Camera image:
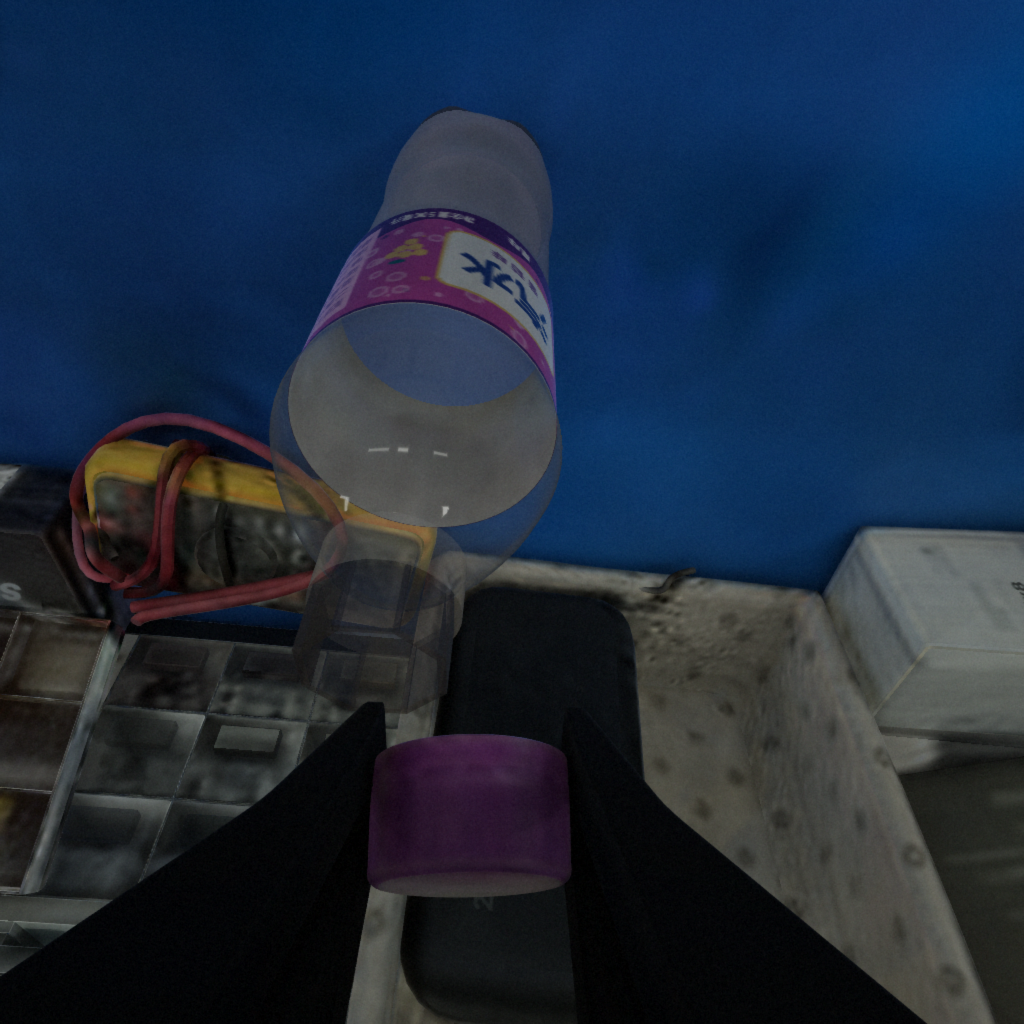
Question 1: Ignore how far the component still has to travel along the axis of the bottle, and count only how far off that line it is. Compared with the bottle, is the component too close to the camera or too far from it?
Too far
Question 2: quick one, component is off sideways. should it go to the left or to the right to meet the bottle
to the left
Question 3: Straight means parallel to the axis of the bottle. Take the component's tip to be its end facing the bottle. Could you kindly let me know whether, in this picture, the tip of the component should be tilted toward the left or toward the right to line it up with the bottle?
The tip should be tilted toward the right.
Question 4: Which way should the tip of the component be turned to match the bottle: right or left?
Right
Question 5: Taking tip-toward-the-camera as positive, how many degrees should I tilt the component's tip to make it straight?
-11 degrees
